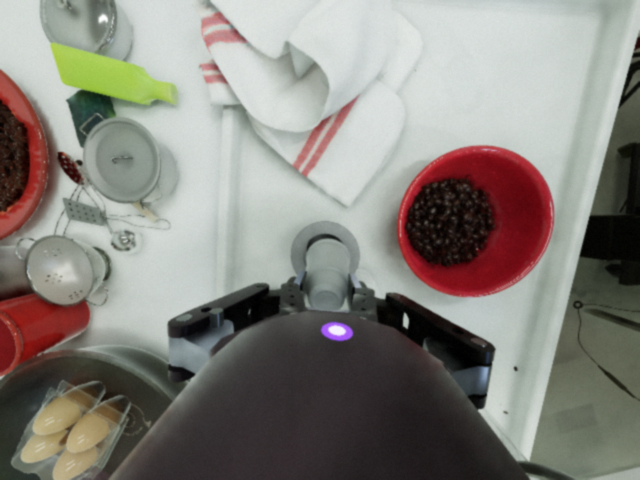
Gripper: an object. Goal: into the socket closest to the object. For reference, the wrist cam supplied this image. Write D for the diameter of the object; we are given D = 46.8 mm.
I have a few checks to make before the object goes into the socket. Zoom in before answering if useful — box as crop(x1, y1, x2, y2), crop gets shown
crop(290, 220, 390, 320)
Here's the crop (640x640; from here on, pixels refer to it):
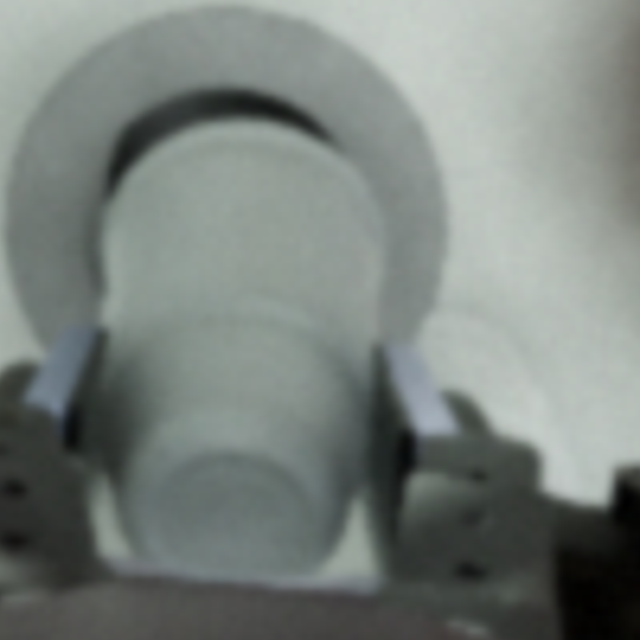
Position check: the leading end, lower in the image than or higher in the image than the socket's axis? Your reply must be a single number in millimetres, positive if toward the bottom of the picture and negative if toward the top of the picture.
1
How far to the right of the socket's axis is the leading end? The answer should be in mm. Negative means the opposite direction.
3
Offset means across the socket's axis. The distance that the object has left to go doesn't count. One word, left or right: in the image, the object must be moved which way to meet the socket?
left
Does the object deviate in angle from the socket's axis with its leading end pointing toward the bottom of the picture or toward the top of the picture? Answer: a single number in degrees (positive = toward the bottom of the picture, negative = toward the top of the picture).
-15
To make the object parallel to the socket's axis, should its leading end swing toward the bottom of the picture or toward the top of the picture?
Down
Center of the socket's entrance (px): (223, 230)
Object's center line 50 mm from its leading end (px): (234, 417)
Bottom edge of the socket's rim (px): (223, 369)
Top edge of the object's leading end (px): (242, 116)
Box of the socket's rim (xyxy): [82, 88, 366, 369]
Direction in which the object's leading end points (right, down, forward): [0.06, -0.36, 0.93]
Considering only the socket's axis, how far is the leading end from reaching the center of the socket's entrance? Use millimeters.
Hard to tell when looking along the axis: about 0 to 15 mm. A side view would settle it.
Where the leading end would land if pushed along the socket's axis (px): (243, 235)
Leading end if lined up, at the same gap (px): (222, 242)
